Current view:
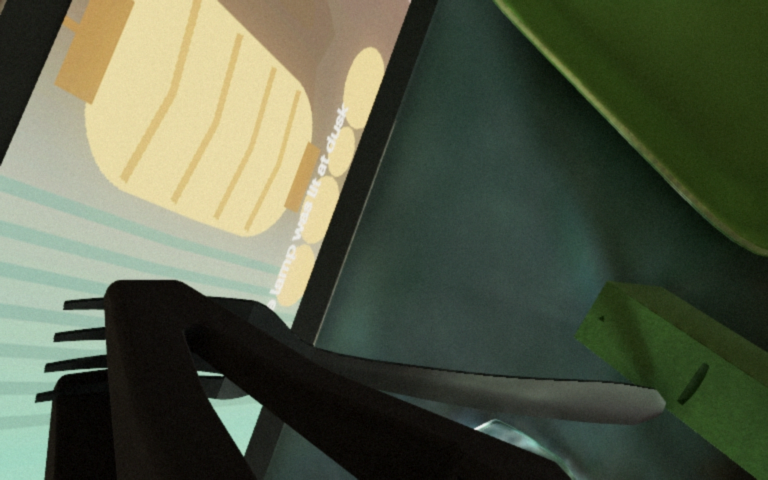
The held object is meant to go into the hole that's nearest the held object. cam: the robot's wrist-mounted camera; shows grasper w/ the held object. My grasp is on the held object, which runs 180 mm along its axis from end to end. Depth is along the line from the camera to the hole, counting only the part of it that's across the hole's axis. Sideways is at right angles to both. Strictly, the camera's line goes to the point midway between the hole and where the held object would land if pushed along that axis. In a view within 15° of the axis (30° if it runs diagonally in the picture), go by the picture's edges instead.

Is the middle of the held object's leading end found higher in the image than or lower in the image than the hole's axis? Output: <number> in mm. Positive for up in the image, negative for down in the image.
-5.7
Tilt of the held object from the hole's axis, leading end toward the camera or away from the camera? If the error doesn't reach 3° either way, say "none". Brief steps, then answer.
If it were straight, the held object would be seen about 24° from end-on
It's seen about 33° from end-on
Its rear end leans 33 - 24 = 9° away from the camera, so its leading end points toward the camera
Answer: Toward
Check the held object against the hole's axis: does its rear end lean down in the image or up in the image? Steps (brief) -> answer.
Leading end at (661, 409)
50 mm back along its center line: (556, 395)
If it were straight, that would be at (583, 425)
The difference has a component of 34.4 px up in the image
At about 3.78 px/mm, that's 34.4 / 3.78 = 9.1 mm
Its rear end leans asin(9.1 / 50) = 10° that way, so its leading end points down in the image
Answer: Up
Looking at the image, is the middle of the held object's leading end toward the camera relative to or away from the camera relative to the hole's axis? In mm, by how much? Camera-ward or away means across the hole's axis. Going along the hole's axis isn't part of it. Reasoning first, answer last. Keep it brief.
Leading end at (661, 409), hole at (694, 384)
Gap along the axis ≈ 3.3 mm
Pushed straight in, it lands at (665, 408)
Its miss has a component of 35.0 px away from the camera
Scale that way ≈ 3.06 px/mm
Offset = 35.0 / 3.06 = 11.4 mm
Answer: Away, 11.4 mm
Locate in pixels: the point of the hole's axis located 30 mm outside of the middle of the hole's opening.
(653, 390)
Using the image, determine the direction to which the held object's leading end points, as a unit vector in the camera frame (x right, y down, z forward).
[0.83, 0.22, 0.51]
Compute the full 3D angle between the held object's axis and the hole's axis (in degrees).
13°
